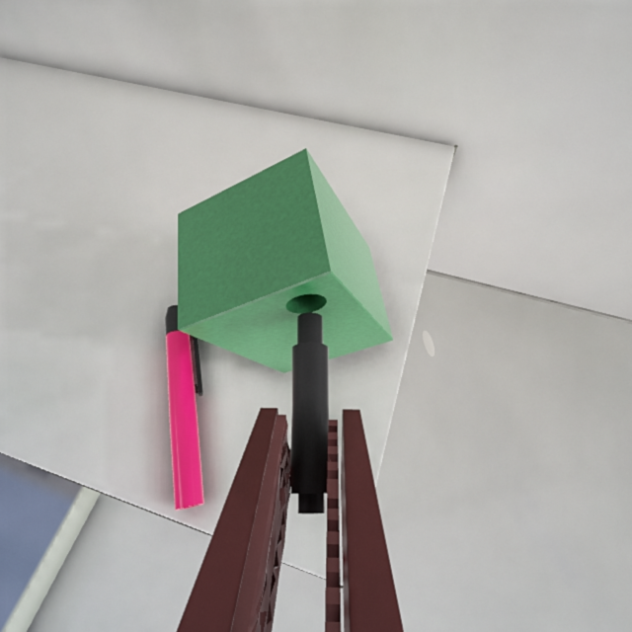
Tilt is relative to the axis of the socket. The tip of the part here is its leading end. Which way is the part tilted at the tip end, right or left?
Right

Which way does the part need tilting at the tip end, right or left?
Left

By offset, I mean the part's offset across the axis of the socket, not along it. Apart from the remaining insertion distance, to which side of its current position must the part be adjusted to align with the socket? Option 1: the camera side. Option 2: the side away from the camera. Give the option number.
1

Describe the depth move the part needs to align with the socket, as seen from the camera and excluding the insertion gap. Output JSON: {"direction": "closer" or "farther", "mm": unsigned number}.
{"direction": "closer", "mm": 2}

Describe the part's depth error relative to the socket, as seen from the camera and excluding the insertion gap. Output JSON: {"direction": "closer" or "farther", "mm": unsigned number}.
{"direction": "farther", "mm": 2}
